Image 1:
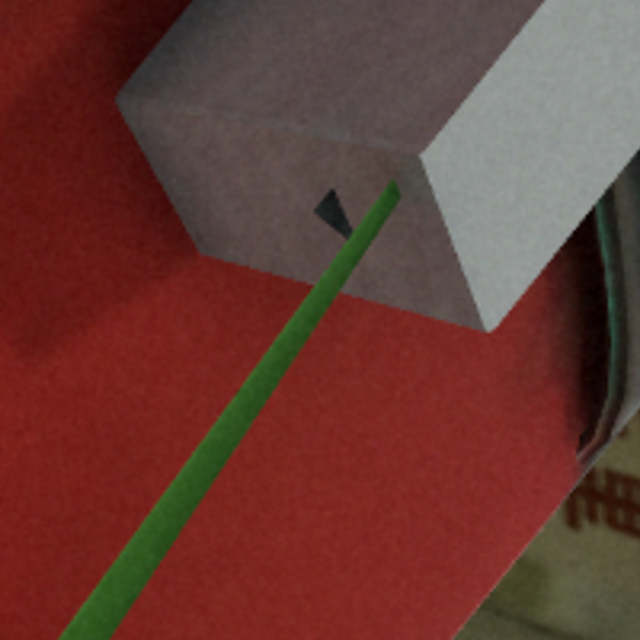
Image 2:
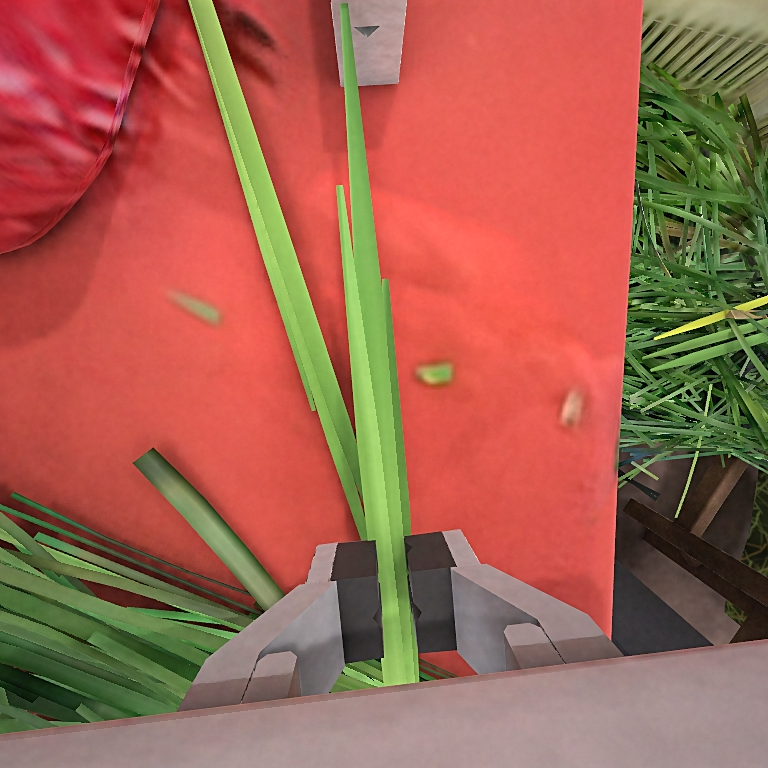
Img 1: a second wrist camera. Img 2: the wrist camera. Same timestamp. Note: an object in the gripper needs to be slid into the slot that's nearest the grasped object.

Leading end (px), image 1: (394, 186)
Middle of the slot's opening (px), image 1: (329, 215)
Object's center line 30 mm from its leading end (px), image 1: (136, 556)
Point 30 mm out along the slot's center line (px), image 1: (68, 541)
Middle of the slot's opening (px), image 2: (367, 32)
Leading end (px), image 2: (344, 4)
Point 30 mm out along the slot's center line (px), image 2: (377, 157)
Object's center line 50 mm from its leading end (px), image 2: (361, 221)
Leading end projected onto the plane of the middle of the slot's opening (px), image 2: (343, 2)
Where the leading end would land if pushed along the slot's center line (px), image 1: (399, 181)

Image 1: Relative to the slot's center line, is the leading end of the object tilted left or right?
Left

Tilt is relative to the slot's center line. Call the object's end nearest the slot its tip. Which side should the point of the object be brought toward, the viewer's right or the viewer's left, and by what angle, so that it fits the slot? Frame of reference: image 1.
The viewer's right, 3°

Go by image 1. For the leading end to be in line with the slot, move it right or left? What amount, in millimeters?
Left, 2.2 mm

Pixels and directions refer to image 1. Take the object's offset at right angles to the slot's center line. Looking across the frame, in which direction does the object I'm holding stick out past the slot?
To the right.

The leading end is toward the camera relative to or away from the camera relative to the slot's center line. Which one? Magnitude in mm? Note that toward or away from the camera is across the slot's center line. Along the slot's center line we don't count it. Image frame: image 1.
Toward, 9.1 mm

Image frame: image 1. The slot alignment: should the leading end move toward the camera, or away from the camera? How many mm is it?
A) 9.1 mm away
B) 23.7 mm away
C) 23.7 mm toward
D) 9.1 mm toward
A

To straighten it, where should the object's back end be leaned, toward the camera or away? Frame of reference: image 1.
It should be leaned away from the camera.
